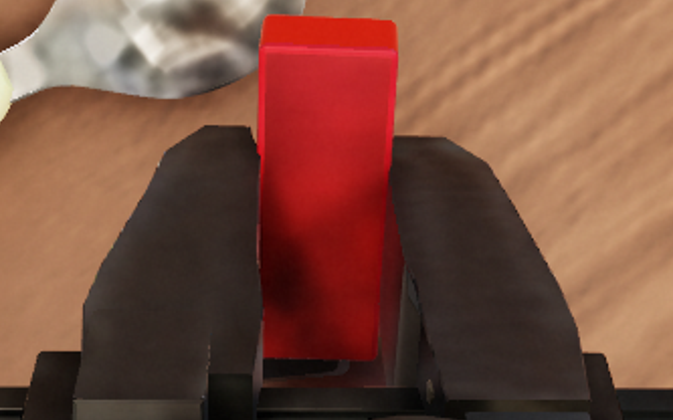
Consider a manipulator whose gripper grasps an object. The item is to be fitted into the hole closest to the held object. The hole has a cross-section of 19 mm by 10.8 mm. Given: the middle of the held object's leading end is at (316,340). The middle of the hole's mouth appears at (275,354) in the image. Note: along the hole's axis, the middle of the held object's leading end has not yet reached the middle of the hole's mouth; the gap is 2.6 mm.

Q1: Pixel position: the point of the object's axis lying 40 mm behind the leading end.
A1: (327,94)

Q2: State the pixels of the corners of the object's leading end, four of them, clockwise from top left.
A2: (257,317), (376,321), (377,364), (253,360)

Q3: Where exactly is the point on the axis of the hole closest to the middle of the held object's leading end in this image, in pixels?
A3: (271,338)

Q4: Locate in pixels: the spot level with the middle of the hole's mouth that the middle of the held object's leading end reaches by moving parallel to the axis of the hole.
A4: (320,356)

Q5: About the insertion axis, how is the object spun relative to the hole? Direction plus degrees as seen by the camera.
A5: CCW 4°

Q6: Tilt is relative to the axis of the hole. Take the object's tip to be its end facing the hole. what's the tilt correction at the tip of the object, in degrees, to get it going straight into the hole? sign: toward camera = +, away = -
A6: +10°

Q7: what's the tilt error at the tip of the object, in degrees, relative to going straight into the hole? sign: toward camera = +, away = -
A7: -10°

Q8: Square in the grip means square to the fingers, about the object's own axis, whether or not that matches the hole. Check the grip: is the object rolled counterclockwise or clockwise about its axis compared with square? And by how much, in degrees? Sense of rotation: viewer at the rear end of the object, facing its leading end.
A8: Clockwise, 2°

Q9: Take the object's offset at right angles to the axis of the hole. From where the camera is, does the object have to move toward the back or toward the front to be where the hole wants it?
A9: back

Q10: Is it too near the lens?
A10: Yes

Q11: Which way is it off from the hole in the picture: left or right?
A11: Right

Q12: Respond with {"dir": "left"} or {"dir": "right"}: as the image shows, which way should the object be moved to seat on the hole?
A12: {"dir": "left"}

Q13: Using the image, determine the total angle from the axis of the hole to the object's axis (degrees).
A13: 15°
